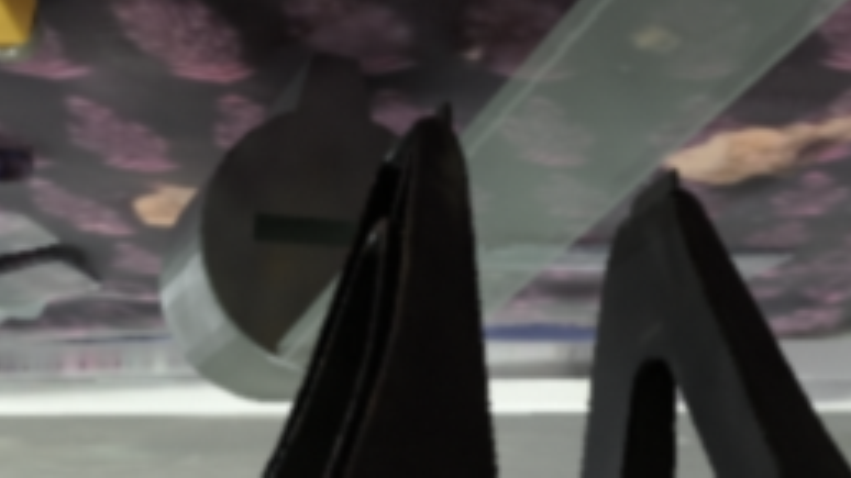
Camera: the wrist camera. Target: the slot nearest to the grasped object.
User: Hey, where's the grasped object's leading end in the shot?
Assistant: (360, 354)
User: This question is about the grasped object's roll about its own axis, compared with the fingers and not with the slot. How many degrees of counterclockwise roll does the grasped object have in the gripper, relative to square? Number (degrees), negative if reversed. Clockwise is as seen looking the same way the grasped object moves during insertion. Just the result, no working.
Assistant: +11
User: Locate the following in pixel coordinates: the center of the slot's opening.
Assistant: (332, 232)
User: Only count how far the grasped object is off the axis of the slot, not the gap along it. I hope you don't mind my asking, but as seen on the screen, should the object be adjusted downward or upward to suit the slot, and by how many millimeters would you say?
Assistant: Upward, 23.7 mm
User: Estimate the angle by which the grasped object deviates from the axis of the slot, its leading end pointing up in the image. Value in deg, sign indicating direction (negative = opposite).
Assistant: -11
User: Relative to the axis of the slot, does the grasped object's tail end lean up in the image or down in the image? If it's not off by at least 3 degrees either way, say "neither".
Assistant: up
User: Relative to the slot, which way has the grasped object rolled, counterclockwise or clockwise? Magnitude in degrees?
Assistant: counterclockwise, 3 degrees
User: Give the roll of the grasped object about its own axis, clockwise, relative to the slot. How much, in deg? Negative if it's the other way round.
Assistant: -3
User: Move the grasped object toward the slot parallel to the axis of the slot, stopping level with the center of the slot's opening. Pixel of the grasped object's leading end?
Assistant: (323, 374)
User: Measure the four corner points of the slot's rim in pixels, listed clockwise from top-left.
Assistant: (254, 213), (406, 225), (406, 251), (253, 240)
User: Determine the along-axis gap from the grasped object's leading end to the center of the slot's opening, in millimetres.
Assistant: 18.2 mm
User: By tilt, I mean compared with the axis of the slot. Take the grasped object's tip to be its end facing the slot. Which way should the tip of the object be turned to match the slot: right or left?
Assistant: Right
